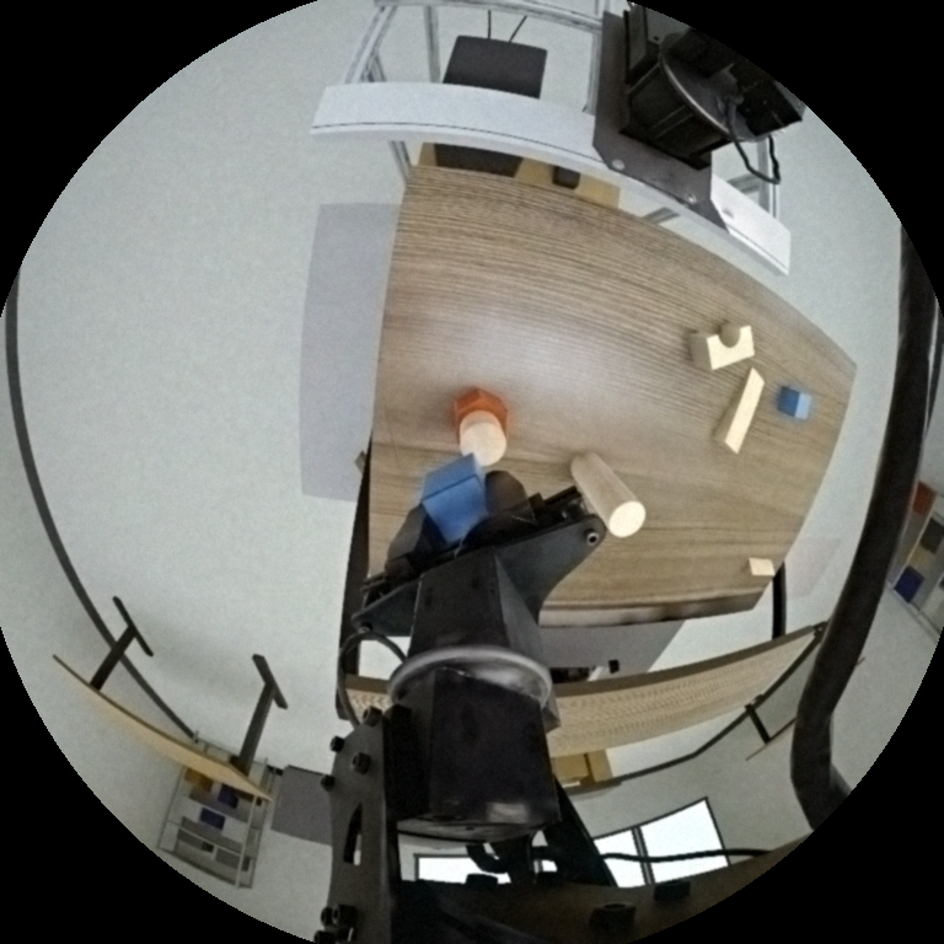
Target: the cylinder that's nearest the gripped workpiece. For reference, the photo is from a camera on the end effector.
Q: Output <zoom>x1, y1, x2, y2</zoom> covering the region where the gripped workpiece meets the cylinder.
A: <zoom>360, 380, 530, 550</zoom>
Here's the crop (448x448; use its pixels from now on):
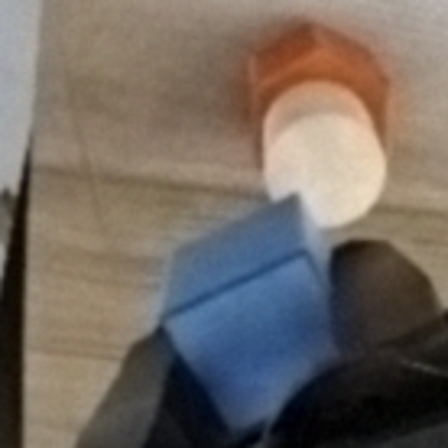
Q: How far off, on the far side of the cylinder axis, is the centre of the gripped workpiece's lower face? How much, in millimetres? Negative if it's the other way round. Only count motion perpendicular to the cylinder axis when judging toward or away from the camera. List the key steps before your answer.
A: Leading end at (263, 276), cylinder at (325, 172)
Gap along the axis ≈ 33.5 mm
Pushed straight on, it lands at (261, 214)
Its miss has a component of 33.4 px away from the camera
Scale that way ≈ 3.94 px/mm
Offset = 33.4 / 3.94 = 8.5 mm
Answer: 8.5
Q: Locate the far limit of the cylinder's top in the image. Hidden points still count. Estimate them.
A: (332, 228)
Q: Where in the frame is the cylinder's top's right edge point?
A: (386, 164)
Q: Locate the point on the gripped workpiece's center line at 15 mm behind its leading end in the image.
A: (265, 310)
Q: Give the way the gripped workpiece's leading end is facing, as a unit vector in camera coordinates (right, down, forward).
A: [-0.05, -0.40, 0.92]
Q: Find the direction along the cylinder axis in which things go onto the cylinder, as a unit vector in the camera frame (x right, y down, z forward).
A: [-0.05, -0.41, 0.91]
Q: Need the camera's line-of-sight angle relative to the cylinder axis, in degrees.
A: 20°
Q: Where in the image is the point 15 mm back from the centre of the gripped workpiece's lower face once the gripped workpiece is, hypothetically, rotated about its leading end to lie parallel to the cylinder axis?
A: (265, 311)
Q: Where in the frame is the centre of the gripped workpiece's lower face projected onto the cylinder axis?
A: (338, 228)
